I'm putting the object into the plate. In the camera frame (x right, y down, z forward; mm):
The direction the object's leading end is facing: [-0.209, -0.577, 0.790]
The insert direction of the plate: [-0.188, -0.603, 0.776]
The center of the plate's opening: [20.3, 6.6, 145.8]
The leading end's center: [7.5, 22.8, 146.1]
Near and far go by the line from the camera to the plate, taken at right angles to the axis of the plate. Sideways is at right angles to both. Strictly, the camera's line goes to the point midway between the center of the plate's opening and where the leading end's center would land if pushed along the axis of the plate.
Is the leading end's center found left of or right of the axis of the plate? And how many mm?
17.7 mm left
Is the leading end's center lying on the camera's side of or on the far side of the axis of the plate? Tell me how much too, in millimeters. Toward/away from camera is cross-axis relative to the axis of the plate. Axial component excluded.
7.8 mm to the far side
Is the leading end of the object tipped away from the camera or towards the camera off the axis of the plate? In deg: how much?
1° away
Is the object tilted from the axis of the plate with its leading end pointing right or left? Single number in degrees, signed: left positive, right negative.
+2
